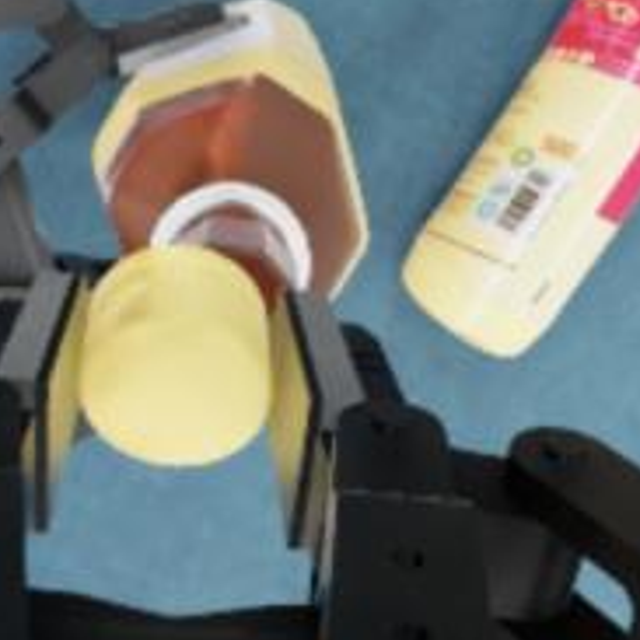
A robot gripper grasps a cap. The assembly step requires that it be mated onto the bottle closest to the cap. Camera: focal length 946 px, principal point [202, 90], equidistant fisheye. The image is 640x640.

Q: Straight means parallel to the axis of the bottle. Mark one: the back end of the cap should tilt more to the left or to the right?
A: left
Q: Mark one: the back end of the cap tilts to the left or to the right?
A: right
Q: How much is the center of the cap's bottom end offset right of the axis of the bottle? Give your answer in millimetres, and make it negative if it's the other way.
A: -7.2
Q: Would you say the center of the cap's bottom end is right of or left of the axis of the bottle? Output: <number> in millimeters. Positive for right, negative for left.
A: -7.2
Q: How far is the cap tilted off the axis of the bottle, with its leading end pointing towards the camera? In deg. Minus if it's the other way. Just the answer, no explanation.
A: 10.5
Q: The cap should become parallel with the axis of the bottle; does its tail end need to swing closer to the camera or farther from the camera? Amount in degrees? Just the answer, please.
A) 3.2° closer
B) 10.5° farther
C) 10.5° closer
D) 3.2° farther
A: C
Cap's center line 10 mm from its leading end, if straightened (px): [175, 348]
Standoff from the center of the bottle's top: 3.9 mm
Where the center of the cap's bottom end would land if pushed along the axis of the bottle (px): [182, 310]
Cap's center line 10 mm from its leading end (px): [179, 359]
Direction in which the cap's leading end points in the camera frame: [0.00, -0.38, 0.92]
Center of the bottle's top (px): [226, 310]
